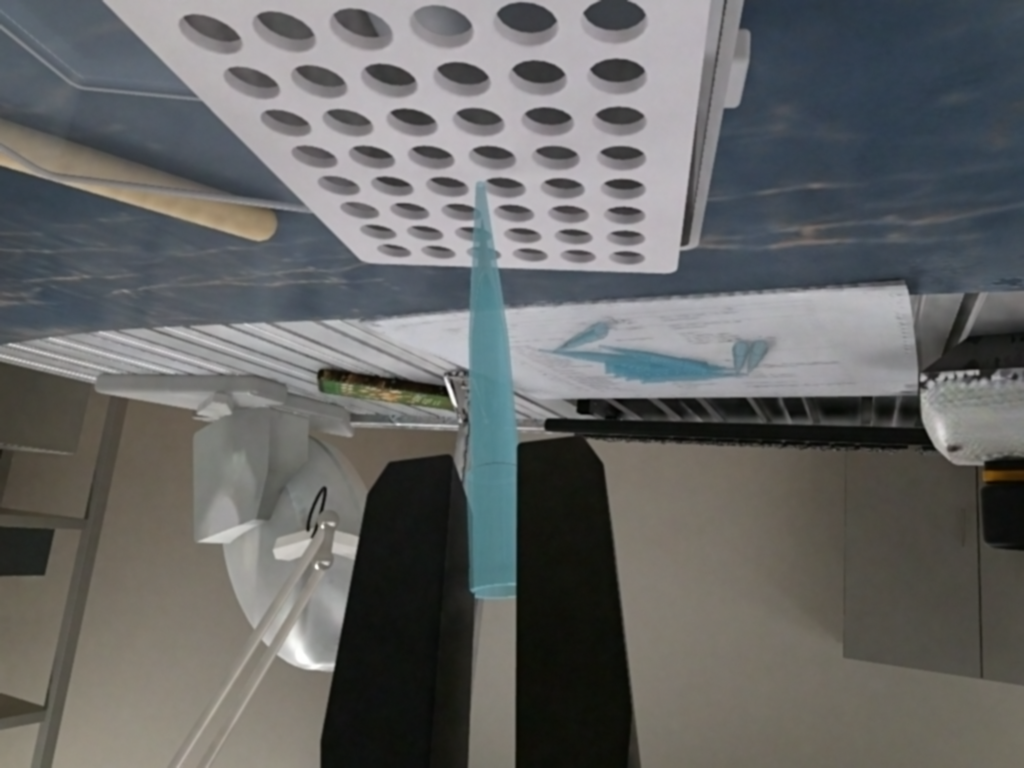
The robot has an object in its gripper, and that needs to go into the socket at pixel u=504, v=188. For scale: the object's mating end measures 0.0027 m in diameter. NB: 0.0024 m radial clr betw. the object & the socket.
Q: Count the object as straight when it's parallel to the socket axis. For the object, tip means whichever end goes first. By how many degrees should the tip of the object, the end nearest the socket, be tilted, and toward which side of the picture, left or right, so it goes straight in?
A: 8° to the right
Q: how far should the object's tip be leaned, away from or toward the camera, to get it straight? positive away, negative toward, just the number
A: -16°
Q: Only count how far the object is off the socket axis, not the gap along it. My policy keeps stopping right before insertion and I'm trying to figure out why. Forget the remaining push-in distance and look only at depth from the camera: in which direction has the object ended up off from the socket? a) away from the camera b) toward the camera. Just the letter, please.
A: b
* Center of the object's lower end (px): [480, 184]
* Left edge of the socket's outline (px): [482, 185]
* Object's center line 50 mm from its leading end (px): [494, 453]
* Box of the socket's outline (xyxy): [482, 177, 525, 198]
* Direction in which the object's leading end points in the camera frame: [-0.06, -0.89, 0.45]
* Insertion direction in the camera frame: [0.10, -0.98, 0.20]
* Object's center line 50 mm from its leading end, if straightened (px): [445, 473]
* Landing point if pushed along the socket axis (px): [481, 174]
